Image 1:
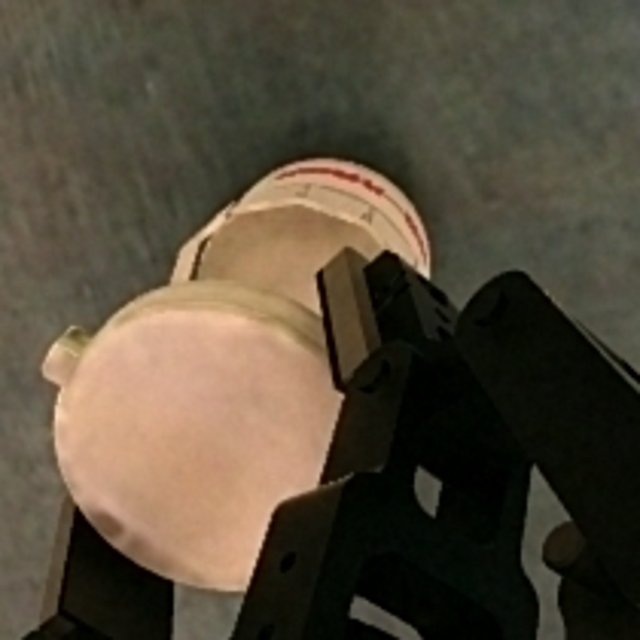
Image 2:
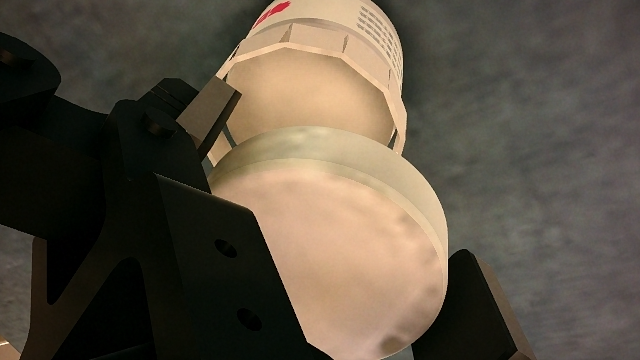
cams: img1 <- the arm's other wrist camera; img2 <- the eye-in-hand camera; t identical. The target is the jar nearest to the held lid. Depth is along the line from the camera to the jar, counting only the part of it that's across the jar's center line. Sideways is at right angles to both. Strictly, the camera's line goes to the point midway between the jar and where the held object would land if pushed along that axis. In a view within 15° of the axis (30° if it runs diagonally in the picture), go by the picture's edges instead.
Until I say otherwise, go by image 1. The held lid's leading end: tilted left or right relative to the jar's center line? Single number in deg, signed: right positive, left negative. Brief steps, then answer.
Leading end at (226, 423)
10 mm back along its center line: (213, 449)
If it were straight, that would be at (212, 449)
The difference has a component of 1.2 px right
At about 6.23 px/mm, that's 1.2 / 6.23 = 0.2 mm
Its tail end leans asin(0.2 / 10) = 1° that way, so its leading end points left
So: -1

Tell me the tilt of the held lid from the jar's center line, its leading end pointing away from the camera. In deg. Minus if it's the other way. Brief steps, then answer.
If it were straight, the held lid would be seen about 30° from end-on
It's seen about 28° from end-on
Its tail end leans 30 - 28 = 2° towards the camera, so its leading end points away from the camera
So: 2

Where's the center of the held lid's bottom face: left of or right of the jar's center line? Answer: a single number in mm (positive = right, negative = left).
-2.4

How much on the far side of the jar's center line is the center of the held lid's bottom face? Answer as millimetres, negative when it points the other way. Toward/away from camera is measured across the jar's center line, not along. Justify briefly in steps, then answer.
Image 1: leading end at (226, 423), jar at (291, 326)
Image 2: leading end at (320, 233), jar at (300, 141)
Let g be the gap along the axis, d the offset away from image 1's camera, and s the offset to the right in image 1
s ≈ -2.4 mm
In image 1 it looks 20.2 mm out along the axis: 0.4 g + 0.92 d + 0.01 s = 20.2
In image 2 it looks 17.3 mm out along the axis: 0.56 g - 0.01 d - 0.83 s = 17.3
Solving: g = 27.5 mm, d = 10.0 mm
So: 10.0
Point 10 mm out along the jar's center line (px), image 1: (282, 345)
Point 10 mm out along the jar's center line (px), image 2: (292, 164)
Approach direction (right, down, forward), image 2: [0.14, -0.59, 0.80]
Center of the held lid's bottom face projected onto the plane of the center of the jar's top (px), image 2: (336, 160)
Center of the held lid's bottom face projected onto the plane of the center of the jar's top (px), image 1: (259, 362)

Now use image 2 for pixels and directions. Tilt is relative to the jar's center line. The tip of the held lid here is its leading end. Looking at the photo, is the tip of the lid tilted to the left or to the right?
To the right.
